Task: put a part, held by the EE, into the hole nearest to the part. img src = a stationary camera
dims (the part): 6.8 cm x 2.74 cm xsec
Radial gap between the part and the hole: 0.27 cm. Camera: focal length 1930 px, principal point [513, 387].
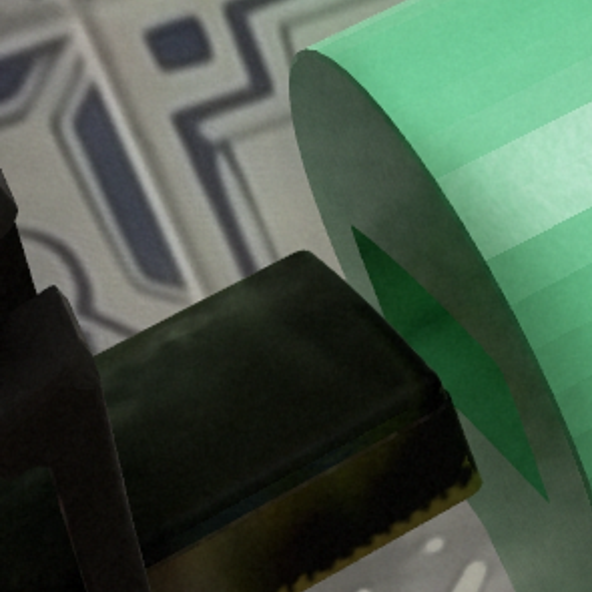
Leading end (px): [392, 353]
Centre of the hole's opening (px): [441, 350]
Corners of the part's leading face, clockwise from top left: [307, 235], [444, 367], [487, 483], [350, 341]
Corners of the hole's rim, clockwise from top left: [343, 211], [499, 359], [550, 505], [394, 342]
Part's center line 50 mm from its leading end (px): [159, 478]
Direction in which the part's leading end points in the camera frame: [0.85, -0.47, 0.24]
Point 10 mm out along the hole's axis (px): [395, 374]
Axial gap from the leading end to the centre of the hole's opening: 0.0076 m
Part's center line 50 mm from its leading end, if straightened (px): [157, 476]
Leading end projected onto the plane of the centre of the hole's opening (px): [427, 335]
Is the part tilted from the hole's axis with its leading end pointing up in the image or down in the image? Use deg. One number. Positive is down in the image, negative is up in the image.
-1
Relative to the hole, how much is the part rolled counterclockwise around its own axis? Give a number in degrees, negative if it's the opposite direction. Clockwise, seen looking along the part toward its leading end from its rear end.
0
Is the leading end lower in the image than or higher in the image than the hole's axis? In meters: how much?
Higher, 0.0037 m
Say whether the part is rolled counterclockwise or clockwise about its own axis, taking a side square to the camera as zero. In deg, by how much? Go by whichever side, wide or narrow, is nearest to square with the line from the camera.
Clockwise, 32°
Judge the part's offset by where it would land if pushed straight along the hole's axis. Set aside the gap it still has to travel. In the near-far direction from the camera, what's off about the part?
It's too far from the camera.
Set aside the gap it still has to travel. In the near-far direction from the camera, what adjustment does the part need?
Move it nearer the camera.
